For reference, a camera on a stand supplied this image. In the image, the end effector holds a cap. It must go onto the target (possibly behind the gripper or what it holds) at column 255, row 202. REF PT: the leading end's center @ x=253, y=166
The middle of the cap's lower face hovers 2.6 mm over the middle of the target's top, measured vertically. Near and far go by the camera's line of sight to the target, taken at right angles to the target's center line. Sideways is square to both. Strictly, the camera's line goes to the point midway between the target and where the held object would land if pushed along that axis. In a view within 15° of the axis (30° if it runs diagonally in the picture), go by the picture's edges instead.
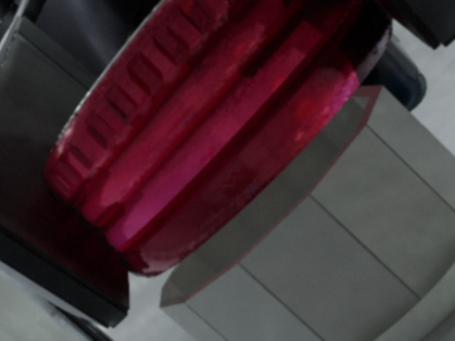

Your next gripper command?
Shift the cap 2.7 mm down in the image and 2.9 mm towards the camera. Then slide it straight on.
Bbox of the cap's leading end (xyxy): [143, 25, 402, 283]
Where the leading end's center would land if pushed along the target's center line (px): x=269, y=181
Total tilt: 2 deg
